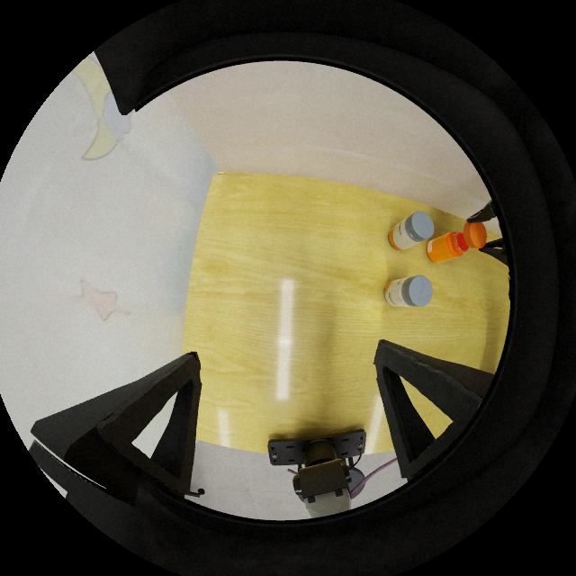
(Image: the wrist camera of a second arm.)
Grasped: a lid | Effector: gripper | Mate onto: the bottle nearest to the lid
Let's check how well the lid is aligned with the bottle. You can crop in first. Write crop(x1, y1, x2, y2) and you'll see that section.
crop(420, 190, 520, 290)
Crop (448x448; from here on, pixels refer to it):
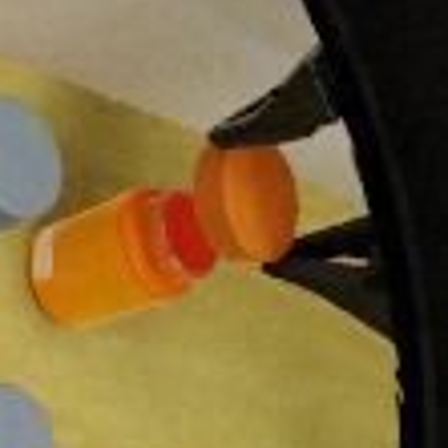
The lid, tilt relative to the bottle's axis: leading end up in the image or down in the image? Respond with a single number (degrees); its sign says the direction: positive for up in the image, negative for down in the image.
10
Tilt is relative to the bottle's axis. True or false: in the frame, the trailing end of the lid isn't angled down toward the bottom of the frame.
False
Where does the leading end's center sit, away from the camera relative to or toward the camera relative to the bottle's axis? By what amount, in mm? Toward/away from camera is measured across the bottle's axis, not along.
Hard to tell from this view: probably between 7.0 mm toward and 6.0 mm away. A closer look or another angle would help.
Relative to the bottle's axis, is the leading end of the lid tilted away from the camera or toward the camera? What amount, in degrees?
6 deg away
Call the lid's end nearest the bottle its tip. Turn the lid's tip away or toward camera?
toward
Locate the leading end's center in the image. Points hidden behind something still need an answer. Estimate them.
x=232, y=200
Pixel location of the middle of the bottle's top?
x=190, y=232
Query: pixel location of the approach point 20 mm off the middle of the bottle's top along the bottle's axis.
x=222, y=221
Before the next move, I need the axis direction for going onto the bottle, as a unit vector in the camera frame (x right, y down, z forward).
[-0.01, 0.06, 1.00]
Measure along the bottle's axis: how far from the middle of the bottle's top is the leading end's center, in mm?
32.0 mm
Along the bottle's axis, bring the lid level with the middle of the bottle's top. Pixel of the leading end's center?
x=181, y=219
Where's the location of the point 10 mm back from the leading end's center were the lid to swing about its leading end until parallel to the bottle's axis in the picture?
x=249, y=193
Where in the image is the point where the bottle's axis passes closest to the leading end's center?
x=242, y=213
